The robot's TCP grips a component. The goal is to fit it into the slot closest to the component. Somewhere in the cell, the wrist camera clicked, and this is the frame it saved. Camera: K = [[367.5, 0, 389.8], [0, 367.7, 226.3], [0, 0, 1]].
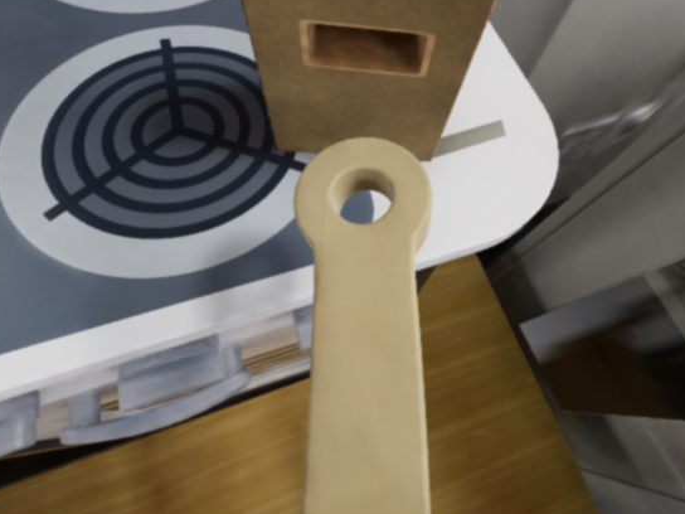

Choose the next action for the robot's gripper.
Turn the component 10° clockwise, as seen from its tail end. Then guide it straight in.
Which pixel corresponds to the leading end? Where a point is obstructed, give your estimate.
[363, 149]
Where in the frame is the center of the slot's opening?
[367, 50]
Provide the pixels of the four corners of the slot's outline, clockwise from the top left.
[306, 20], [429, 35], [419, 75], [309, 64]
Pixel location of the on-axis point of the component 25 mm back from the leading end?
[364, 249]
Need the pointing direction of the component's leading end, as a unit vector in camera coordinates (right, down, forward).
[-0.04, -0.91, 0.41]
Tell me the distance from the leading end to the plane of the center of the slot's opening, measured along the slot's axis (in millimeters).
32.9
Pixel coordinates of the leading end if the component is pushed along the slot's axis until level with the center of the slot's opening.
[366, 50]
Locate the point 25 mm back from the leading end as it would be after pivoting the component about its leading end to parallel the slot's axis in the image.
[360, 248]
